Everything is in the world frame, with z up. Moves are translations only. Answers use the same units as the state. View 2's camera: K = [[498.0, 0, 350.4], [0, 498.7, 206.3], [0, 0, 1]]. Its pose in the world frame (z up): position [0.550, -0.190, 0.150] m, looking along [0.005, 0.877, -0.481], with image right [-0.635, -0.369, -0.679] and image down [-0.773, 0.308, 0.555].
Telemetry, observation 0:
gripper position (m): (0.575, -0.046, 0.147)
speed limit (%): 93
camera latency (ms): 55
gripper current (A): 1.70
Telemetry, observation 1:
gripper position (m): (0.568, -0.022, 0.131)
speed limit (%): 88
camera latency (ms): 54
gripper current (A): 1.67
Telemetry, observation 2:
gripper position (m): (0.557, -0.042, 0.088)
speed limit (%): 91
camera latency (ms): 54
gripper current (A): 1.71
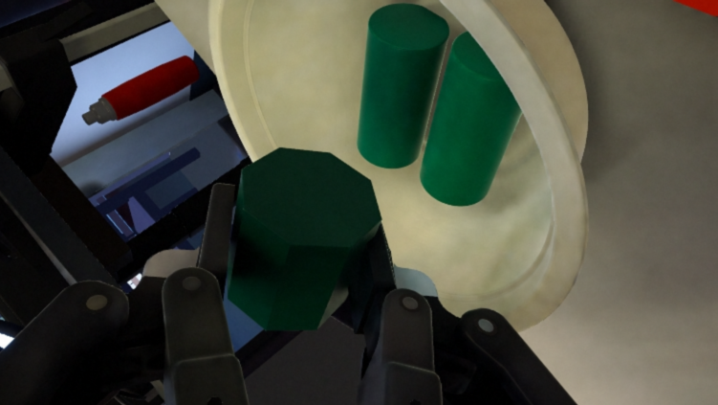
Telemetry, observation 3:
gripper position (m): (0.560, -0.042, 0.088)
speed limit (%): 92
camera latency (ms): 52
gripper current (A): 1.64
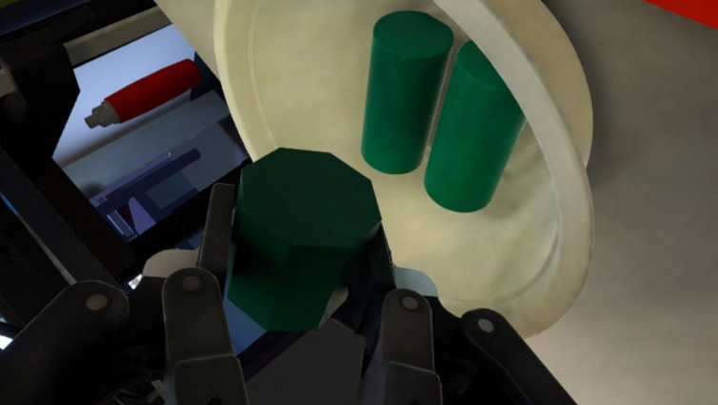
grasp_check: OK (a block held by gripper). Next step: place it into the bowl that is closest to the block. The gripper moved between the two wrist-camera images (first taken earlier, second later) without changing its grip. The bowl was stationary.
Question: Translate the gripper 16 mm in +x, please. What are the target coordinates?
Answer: (0.576, -0.042, 0.088)
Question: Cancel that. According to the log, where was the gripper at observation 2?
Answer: (0.557, -0.042, 0.088)
